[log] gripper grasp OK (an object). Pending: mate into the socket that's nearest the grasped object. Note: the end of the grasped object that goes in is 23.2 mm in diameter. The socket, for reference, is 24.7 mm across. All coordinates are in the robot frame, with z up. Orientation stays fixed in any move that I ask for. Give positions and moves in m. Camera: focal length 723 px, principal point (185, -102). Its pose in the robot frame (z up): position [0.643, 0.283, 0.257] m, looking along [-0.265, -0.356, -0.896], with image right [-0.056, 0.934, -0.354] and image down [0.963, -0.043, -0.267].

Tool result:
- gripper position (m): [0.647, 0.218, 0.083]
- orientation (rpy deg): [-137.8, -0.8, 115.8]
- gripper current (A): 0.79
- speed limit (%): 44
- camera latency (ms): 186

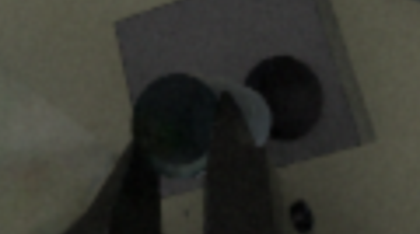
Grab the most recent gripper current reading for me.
0.79 A
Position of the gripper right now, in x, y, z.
[0.647, 0.218, 0.083]
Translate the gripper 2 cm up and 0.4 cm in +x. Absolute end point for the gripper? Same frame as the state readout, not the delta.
[0.651, 0.218, 0.103]
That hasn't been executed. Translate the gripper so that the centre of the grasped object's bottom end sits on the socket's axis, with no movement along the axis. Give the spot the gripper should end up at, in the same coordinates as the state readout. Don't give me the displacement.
[0.640, 0.230, 0.083]
